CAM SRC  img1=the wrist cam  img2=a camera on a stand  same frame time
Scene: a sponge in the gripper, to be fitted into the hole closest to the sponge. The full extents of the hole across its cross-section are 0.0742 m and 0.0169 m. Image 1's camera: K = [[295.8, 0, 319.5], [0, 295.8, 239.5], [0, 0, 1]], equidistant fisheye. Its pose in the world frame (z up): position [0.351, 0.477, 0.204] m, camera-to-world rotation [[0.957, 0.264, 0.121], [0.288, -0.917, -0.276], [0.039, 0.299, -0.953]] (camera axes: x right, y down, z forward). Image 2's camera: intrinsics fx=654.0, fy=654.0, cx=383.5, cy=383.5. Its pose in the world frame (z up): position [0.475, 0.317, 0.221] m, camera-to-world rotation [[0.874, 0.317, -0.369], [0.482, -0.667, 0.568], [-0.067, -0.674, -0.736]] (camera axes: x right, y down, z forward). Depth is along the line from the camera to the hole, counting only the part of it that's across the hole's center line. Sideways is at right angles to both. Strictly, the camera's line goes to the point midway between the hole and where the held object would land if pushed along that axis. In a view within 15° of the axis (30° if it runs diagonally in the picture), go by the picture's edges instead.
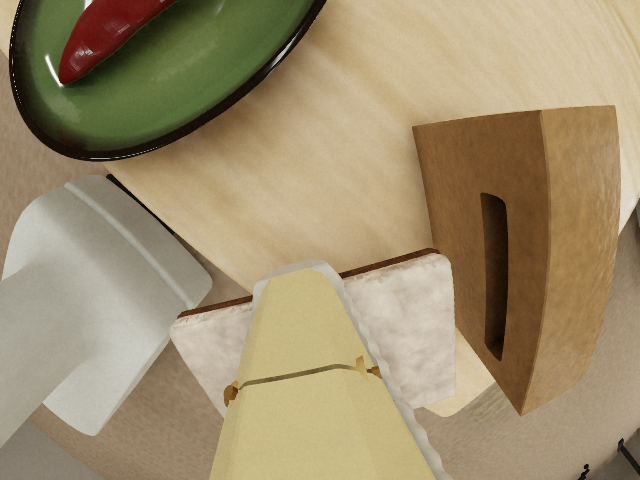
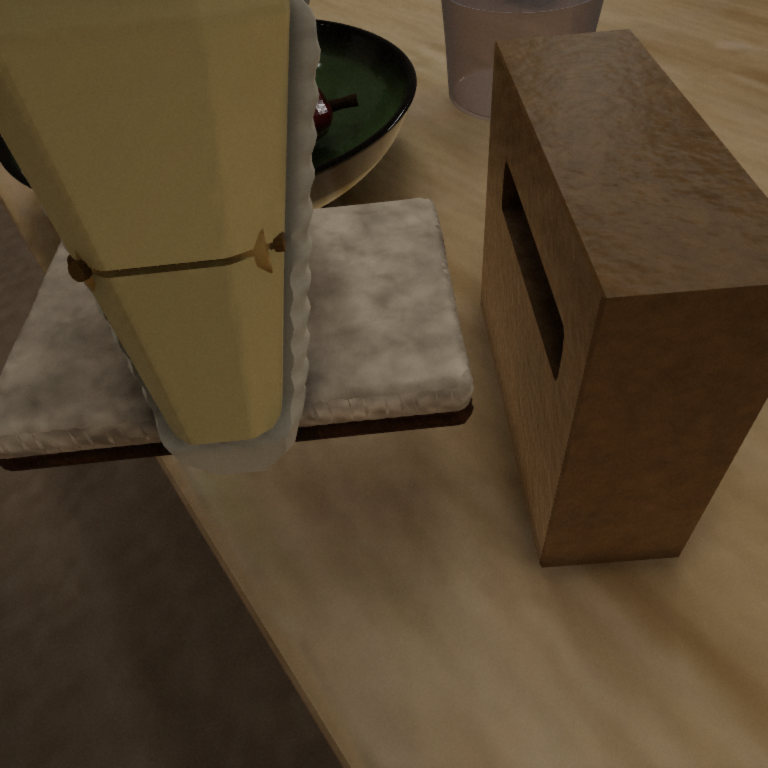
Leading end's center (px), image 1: (453, 329)
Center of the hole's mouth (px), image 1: (496, 286)
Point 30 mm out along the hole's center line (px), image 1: (428, 310)
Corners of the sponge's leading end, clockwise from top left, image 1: (439, 246), (454, 259), (459, 393), (449, 374)
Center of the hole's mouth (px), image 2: (527, 258)
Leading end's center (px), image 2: (454, 296)
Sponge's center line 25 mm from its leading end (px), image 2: (353, 307)
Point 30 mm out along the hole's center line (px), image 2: (412, 267)
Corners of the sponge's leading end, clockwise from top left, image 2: (437, 196), (478, 379), (477, 420), (438, 236)
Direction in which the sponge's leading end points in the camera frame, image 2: [0.99, -0.11, -0.02]
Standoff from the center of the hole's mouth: 21 mm
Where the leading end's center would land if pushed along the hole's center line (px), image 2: (538, 289)
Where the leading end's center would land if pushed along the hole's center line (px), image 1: (495, 313)

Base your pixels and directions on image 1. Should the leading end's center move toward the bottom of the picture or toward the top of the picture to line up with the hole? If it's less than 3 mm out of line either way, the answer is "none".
Up

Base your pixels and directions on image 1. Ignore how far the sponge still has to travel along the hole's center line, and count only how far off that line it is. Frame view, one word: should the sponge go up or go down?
up

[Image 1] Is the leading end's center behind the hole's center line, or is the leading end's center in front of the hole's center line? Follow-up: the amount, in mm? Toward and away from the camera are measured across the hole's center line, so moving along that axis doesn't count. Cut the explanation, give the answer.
Behind, 8 mm

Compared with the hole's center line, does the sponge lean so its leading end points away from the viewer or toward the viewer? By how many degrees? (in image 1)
Toward, 1.5 degrees

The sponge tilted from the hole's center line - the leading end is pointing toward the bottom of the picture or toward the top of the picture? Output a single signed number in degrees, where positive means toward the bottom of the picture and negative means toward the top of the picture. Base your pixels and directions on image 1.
-0.2
